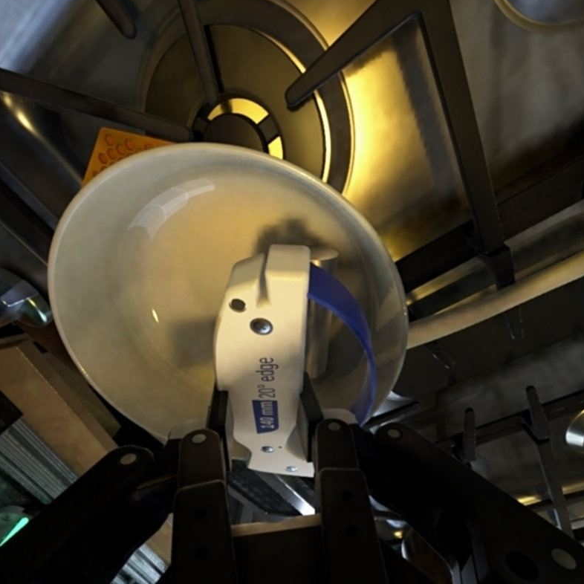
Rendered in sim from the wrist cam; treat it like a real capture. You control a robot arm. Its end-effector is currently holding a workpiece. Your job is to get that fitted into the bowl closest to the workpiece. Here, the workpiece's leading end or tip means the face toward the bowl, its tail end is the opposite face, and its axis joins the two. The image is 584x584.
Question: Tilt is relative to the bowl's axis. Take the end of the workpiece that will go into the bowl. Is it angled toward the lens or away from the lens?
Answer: Toward the lens

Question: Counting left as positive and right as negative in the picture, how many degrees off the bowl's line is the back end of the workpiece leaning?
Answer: -3°

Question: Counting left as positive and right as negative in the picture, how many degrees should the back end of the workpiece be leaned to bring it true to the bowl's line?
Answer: 3°

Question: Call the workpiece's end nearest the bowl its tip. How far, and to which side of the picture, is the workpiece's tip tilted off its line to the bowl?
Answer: 3° to the left

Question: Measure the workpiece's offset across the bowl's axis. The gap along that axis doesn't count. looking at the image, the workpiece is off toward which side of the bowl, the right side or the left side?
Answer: the right side
